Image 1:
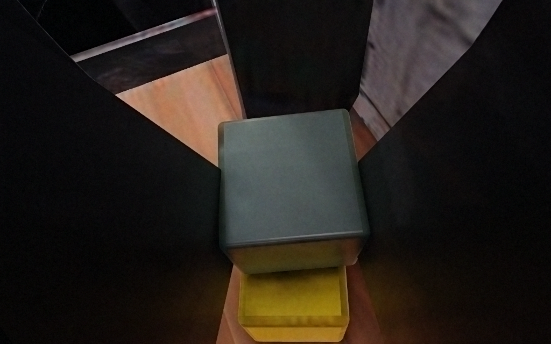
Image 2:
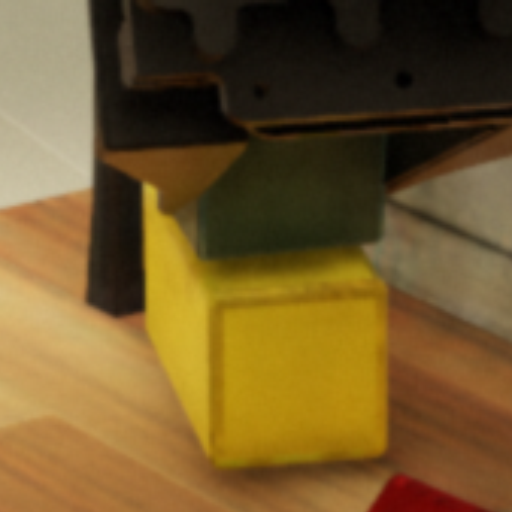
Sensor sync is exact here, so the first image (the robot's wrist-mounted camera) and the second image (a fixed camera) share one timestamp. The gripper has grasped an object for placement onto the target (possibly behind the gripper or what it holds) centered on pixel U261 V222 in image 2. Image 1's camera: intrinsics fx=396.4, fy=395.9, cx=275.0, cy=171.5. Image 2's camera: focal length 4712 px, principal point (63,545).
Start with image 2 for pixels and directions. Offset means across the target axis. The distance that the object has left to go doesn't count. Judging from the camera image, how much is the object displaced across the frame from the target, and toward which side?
0.8 mm toward the right
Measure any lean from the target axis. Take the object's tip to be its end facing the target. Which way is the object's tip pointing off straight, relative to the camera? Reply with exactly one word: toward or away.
away
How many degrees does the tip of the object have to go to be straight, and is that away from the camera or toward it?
6°, toward the camera
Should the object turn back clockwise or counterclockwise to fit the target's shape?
clockwise
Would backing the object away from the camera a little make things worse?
No
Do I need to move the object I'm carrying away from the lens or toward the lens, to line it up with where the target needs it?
I need to move it away from the lens.
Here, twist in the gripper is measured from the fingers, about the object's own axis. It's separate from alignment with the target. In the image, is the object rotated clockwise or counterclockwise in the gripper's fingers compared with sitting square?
counterclockwise
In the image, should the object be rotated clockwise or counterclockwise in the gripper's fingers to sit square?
clockwise
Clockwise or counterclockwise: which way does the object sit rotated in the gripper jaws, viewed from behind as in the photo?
Counterclockwise
